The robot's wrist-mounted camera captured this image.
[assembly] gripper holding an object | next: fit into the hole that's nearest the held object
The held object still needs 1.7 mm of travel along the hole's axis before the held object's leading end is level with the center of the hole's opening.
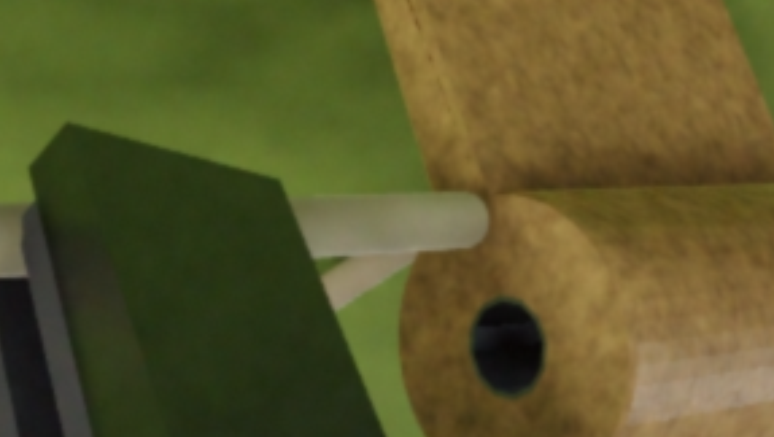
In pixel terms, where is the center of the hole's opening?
(507, 347)

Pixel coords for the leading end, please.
(470, 219)

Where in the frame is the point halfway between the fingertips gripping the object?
(105, 248)

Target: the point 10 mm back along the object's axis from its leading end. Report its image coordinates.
(387, 223)

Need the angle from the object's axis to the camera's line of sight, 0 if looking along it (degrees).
36.1 degrees

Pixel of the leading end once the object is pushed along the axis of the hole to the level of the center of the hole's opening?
(485, 218)

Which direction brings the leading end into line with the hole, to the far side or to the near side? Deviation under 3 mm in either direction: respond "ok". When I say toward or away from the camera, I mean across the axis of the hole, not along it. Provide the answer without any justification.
ok

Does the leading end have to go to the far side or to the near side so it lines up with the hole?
near side

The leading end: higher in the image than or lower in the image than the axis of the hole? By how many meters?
higher, 0.010 m

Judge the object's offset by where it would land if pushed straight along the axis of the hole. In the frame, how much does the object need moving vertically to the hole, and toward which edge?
10 mm, toward the bottom edge

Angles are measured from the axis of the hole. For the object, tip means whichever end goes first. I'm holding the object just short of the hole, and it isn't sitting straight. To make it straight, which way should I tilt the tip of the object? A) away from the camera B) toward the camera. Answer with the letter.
B
